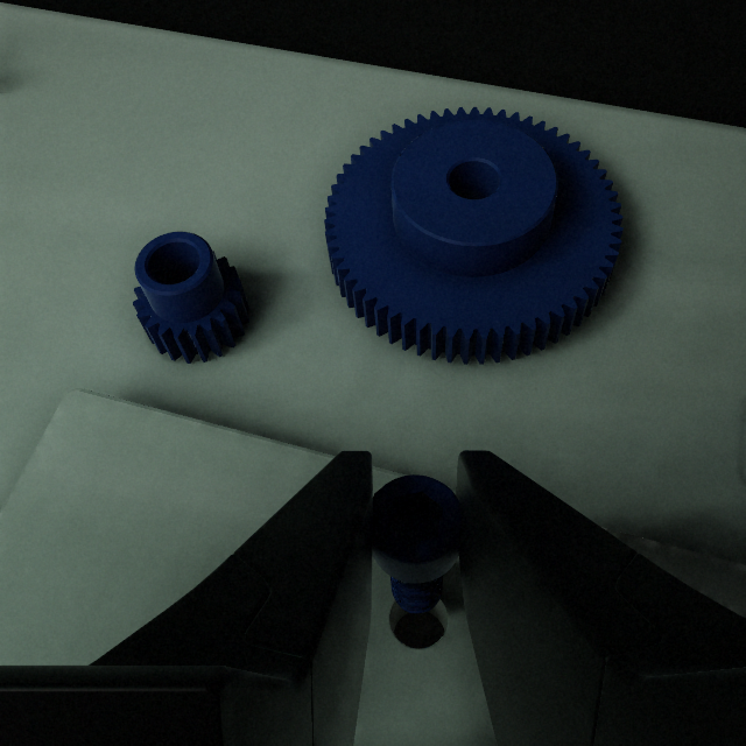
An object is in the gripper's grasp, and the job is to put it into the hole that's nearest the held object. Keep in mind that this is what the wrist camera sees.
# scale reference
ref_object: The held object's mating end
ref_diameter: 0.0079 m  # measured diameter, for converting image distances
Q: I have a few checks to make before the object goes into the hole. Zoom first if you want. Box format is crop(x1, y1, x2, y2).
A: crop(310, 480, 500, 670)
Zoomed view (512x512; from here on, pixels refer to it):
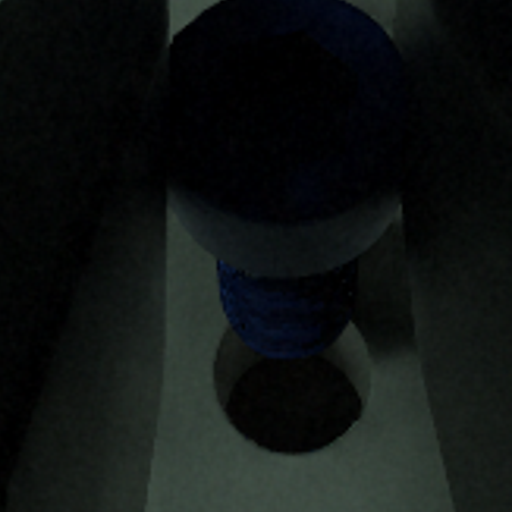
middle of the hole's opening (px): x=292, y=372
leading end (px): x=287, y=291
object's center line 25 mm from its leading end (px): x=283, y=122
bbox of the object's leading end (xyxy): [219, 225, 356, 359]
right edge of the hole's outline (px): x=370, y=371
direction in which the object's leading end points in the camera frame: [0.05, 0.55, 0.84]
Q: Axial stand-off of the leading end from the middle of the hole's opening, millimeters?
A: Can't tell exactly from nearly end-on: roughly 0 to 7 mm. A side view would settle it.
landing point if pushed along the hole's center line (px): x=288, y=309
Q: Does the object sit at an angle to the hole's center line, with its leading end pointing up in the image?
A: no
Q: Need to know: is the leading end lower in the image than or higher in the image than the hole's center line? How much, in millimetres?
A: higher, 3.7 mm
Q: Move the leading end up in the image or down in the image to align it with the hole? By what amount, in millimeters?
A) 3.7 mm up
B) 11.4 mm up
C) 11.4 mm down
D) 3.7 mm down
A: D
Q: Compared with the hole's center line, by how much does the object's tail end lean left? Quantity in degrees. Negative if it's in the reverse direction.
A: -0.2
